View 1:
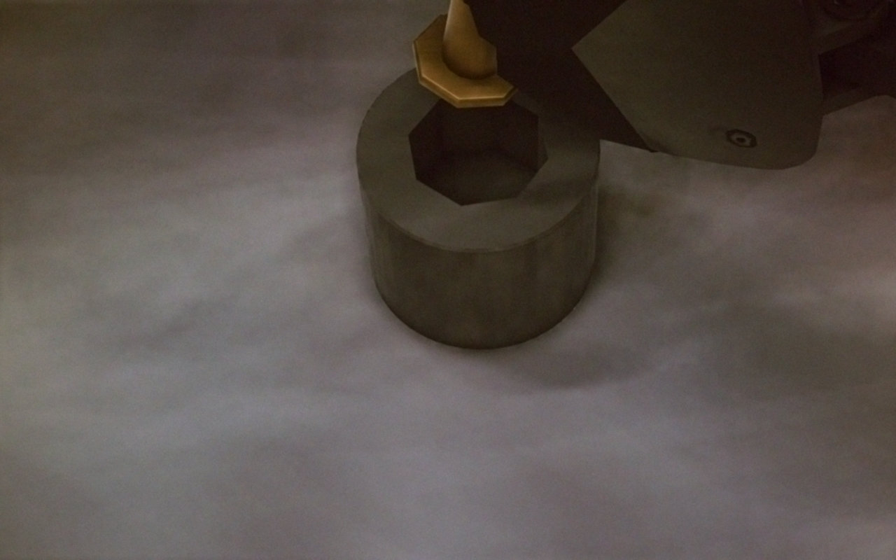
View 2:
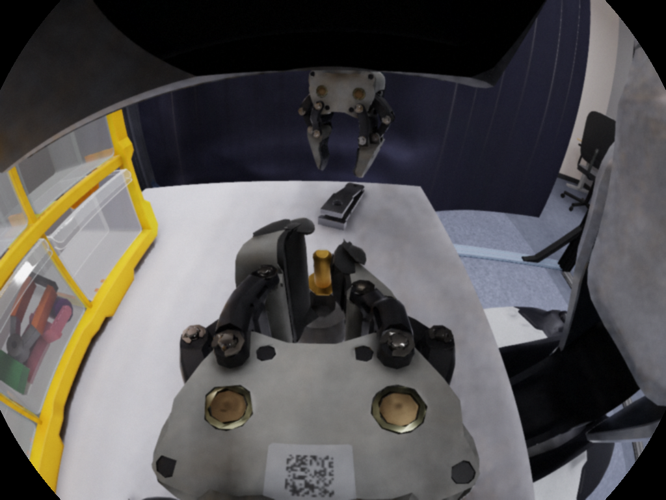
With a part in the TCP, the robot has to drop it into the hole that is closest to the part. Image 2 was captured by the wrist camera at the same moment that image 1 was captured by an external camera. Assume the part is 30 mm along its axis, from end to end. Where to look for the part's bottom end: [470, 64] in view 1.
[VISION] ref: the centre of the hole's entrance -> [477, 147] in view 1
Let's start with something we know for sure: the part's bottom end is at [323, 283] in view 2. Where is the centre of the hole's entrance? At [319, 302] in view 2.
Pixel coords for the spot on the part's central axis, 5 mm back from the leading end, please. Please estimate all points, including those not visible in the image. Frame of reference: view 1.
[474, 44]
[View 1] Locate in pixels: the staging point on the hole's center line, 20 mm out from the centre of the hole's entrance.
[474, 75]
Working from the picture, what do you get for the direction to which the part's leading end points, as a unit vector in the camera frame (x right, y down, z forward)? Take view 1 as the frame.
[-0.13, 0.52, 0.84]
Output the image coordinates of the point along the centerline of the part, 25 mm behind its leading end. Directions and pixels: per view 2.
[322, 258]
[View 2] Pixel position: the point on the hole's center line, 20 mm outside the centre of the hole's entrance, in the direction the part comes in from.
[318, 283]
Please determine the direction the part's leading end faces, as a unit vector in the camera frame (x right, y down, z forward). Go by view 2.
[-0.02, 0.64, 0.77]
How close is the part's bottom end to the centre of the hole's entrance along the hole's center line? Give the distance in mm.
19.6 mm
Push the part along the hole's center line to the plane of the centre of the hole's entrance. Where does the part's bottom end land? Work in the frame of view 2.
[322, 302]
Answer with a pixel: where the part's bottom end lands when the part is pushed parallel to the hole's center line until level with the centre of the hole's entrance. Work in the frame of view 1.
[473, 135]
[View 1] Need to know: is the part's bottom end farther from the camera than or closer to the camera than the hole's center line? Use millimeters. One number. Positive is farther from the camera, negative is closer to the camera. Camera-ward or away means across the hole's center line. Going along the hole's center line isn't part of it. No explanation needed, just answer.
+2.5
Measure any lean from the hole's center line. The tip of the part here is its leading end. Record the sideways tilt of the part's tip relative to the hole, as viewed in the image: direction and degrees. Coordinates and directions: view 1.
Left, 9.6°
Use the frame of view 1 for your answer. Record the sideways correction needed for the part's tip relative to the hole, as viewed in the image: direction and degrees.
Right, 9.6°
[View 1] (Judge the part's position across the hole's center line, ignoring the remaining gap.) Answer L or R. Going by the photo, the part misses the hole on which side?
L
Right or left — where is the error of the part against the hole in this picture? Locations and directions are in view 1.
Left
